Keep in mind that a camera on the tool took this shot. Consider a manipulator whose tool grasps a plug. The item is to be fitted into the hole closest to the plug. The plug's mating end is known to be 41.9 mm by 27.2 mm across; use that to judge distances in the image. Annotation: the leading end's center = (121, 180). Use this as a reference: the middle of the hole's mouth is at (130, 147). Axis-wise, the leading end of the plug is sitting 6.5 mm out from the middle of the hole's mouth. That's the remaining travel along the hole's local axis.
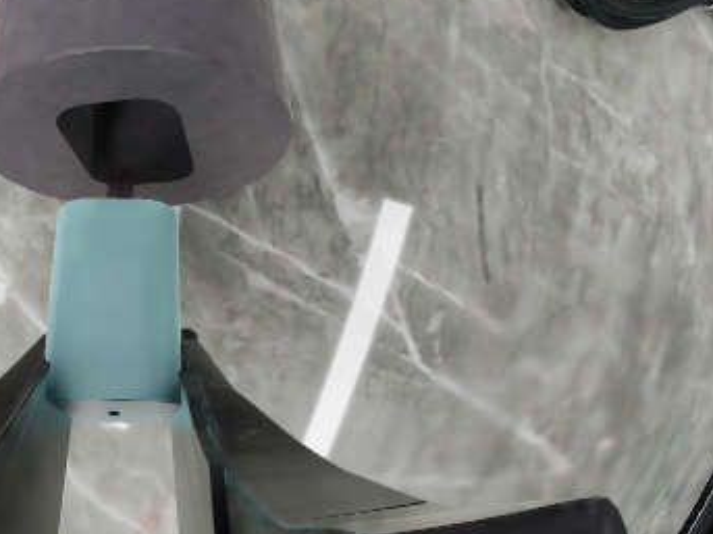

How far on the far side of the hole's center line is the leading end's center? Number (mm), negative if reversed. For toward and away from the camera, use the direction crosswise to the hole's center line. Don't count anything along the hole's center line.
6
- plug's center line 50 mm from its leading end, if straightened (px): (117, 379)
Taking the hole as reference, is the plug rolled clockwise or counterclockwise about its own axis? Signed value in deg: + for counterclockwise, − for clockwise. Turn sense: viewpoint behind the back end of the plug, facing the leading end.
-13
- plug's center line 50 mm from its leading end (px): (114, 376)
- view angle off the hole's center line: 62°
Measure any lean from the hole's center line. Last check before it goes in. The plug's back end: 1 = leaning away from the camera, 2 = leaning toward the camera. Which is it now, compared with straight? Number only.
2
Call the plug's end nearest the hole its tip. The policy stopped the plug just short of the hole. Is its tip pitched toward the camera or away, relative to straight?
Its tip is pitched away from the camera.
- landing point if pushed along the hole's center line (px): (122, 158)
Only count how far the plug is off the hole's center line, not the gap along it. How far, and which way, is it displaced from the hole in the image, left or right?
2 mm left
